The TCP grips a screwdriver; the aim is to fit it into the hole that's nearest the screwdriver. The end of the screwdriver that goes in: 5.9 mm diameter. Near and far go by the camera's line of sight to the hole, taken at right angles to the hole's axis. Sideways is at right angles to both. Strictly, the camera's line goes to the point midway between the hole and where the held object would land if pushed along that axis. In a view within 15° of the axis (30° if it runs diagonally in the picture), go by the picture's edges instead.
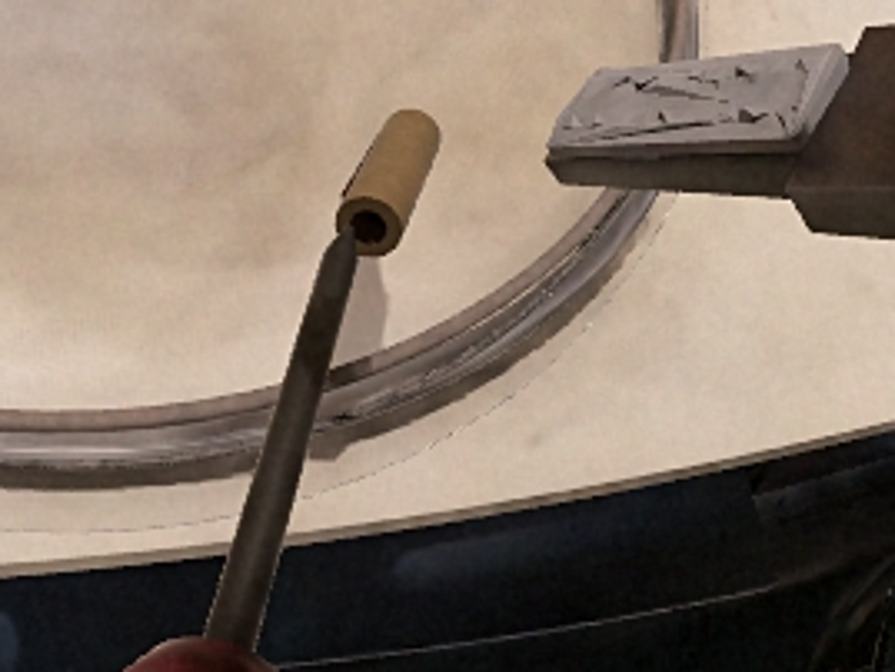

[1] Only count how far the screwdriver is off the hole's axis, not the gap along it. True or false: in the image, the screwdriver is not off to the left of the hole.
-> False
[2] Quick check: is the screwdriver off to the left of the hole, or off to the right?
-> It's off to the left.
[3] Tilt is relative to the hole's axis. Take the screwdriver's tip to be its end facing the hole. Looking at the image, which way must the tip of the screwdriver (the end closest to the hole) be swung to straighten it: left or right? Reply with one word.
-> right
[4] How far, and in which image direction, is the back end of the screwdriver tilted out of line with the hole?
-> 6° to the right
